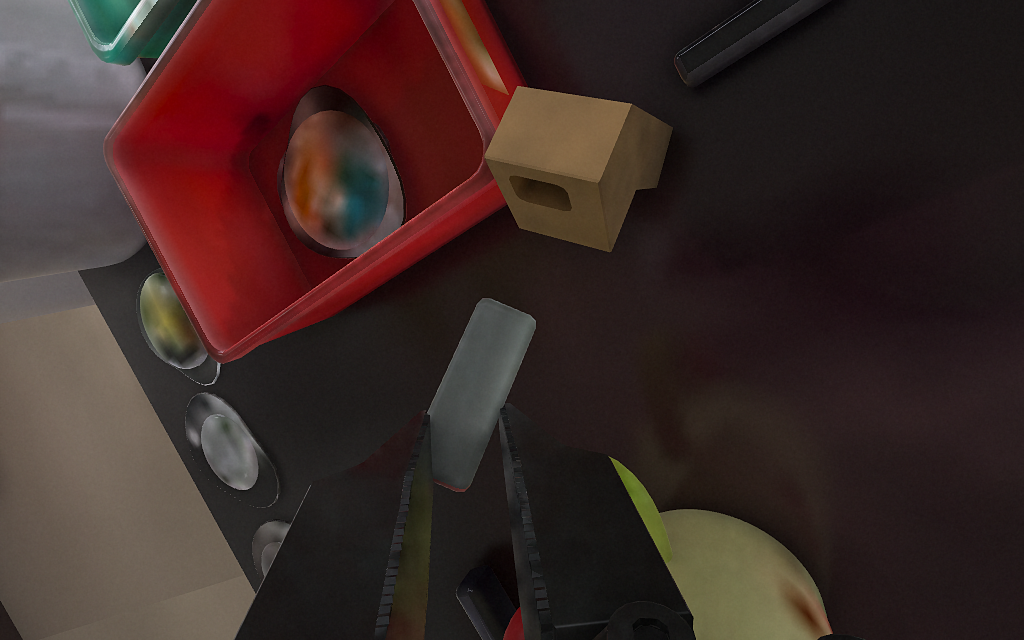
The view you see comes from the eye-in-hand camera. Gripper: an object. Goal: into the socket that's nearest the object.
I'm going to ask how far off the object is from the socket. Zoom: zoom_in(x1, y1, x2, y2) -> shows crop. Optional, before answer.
zoom_in(380, 20, 940, 580)
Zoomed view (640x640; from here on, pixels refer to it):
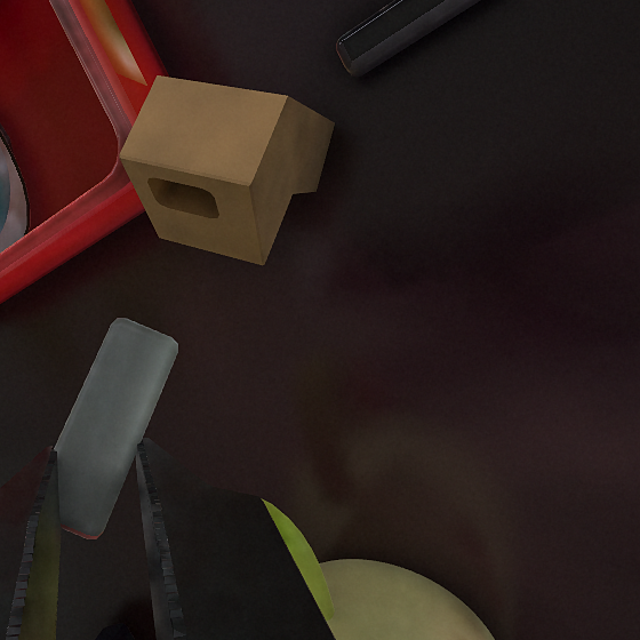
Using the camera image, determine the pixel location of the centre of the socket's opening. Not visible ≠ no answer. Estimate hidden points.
[183, 198]
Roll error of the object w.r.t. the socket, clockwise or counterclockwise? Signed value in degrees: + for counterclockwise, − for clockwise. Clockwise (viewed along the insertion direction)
-19
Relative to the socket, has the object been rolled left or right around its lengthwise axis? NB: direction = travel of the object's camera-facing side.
right
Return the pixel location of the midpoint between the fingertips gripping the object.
[99, 451]
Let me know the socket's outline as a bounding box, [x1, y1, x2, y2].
[147, 177, 219, 218]
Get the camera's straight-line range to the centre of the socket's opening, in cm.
12.0 cm
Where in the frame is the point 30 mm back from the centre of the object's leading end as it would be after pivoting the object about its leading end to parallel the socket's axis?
[78, 491]
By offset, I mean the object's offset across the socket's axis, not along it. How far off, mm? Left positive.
-4.0 mm
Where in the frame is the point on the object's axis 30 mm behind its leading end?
[78, 492]
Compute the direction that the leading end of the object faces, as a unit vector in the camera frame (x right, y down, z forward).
[0.38, -0.88, 0.28]
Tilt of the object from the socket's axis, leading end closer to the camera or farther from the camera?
farther
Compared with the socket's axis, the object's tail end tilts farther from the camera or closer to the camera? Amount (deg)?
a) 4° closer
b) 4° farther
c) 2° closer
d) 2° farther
a
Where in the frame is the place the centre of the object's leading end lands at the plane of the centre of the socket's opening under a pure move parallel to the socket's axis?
[209, 190]
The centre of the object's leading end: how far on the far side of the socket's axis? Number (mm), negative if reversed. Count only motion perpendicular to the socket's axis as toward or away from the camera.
-7.7
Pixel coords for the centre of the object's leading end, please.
[148, 331]
